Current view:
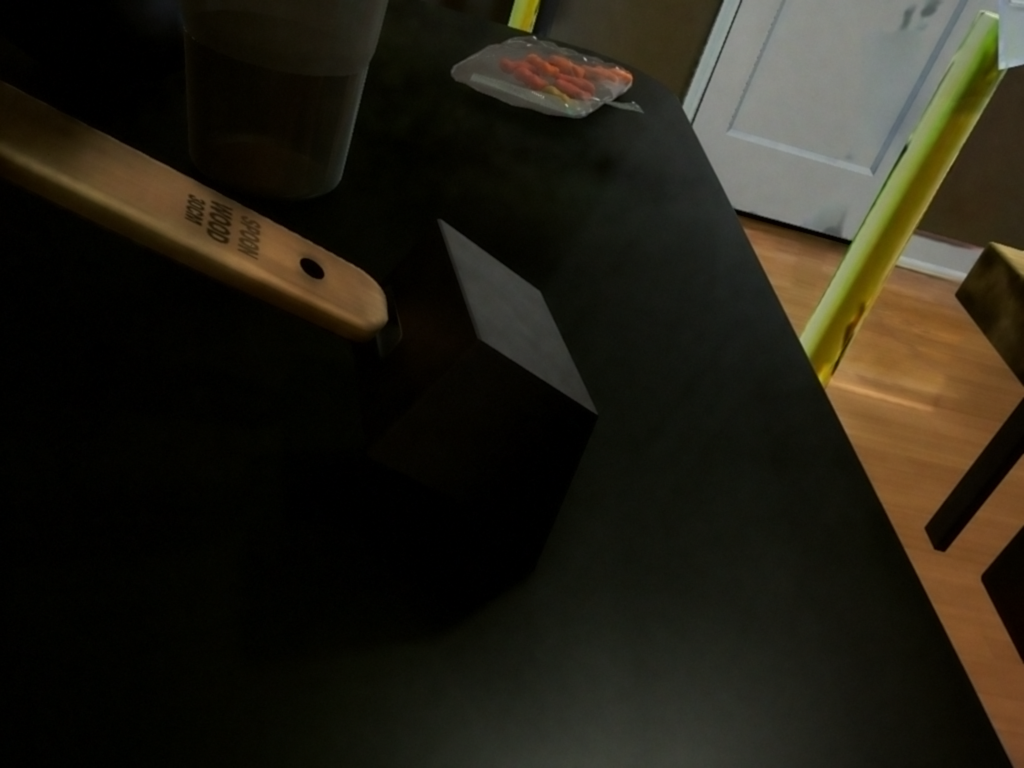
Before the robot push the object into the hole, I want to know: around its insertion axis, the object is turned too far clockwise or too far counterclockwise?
Too far clockwise
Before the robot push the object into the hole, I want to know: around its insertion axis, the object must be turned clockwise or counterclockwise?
Counterclockwise
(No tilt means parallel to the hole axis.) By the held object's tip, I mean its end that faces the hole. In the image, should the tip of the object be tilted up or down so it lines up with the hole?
down
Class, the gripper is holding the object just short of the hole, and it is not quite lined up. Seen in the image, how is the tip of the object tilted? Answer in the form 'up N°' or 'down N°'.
up 4°
